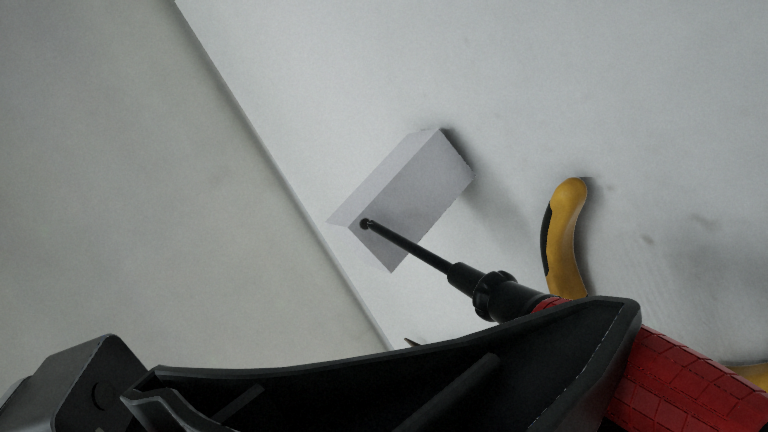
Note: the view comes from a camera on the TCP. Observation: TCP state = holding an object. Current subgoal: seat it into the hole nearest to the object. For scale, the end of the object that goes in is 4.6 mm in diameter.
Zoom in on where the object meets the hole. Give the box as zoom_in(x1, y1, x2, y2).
zoom_in(320, 160, 420, 260)
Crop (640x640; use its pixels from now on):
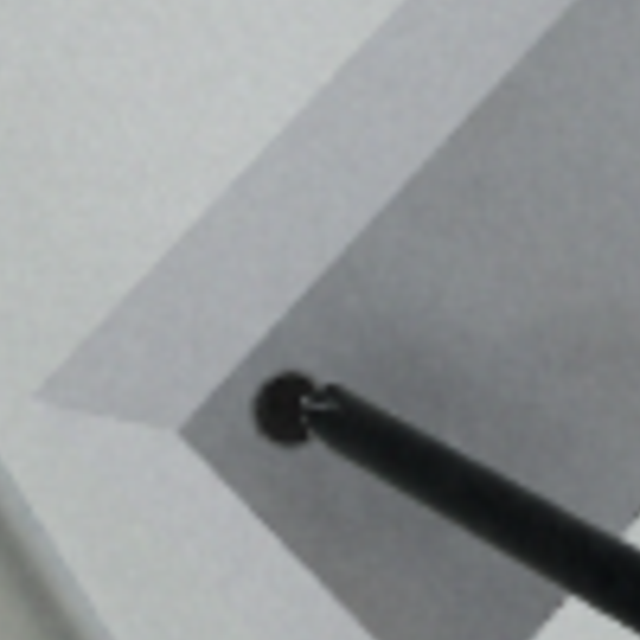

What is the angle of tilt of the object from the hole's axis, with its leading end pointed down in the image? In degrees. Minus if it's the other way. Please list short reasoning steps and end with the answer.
Leading end at (308, 401)
30 mm back along its center line: (511, 519)
If it were straight, that would be at (493, 435)
The difference has a component of 79.2 px down in the image
At about 15.71 px/mm, that's 79.2 / 15.71 = 5.0 mm
Its tail end leans asin(5.0 / 30) = 10° that way, so its leading end points up in the image
So: -10

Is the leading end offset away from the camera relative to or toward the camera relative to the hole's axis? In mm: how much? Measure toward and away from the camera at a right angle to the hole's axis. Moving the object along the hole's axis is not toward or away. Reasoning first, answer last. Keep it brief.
Leading end at (308, 401), hole at (289, 409)
Gap along the axis ≈ 10.3 mm
Pushed straight in, it lands at (254, 391)
Its miss has a component of 38.5 px toward the camera
Scale that way ≈ 12.36 px/mm
Offset = 38.5 / 12.36 = 3.1 mm
So: Toward, 3.1 mm

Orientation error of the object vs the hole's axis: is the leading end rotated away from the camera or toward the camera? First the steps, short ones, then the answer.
Leading end at (308, 401)
30 mm back along its center line: (511, 519)
If it were straight, that would be at (493, 435)
The difference has a component of 36.7 px away from the camera
At about 14.0 px/mm, that's 36.7 / 14.0 = 2.6 mm
Its tail end leans asin(2.6 / 30) = 5° that way, so its leading end points toward the camera
So: Toward
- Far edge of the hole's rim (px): (322, 415)
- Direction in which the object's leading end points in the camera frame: [-0.46, -0.24, 0.86]
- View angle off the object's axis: 30 deg
